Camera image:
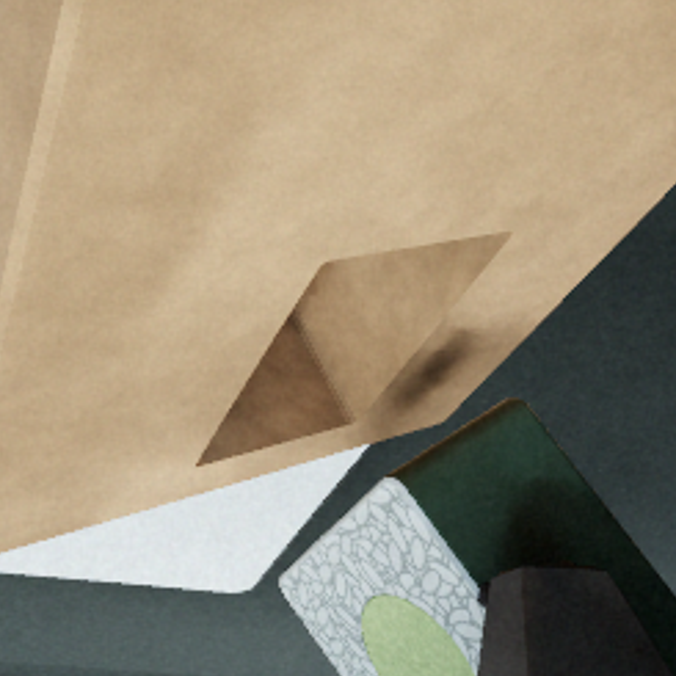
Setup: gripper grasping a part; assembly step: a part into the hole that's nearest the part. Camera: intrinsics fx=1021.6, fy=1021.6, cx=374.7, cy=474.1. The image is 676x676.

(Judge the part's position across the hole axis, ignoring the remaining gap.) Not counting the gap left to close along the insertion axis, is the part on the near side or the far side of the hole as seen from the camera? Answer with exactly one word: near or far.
far
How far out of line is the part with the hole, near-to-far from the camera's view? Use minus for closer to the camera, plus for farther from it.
+11.4 mm
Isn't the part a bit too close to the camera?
No
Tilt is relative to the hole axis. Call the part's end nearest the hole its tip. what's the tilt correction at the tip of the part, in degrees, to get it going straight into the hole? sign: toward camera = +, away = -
-9°
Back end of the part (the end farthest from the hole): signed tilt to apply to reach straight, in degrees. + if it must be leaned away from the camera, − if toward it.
-9°
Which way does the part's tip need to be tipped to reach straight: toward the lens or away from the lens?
Away from the lens, by 9°.
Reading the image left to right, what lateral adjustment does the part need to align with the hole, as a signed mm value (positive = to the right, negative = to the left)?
+2.6 mm
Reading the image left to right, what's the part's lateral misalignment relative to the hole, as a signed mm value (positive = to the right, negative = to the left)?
-2.6 mm
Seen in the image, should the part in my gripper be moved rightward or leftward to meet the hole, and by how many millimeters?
Rightward, 2.6 mm
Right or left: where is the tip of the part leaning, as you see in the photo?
left
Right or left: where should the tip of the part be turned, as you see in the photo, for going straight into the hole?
right
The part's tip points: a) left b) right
a
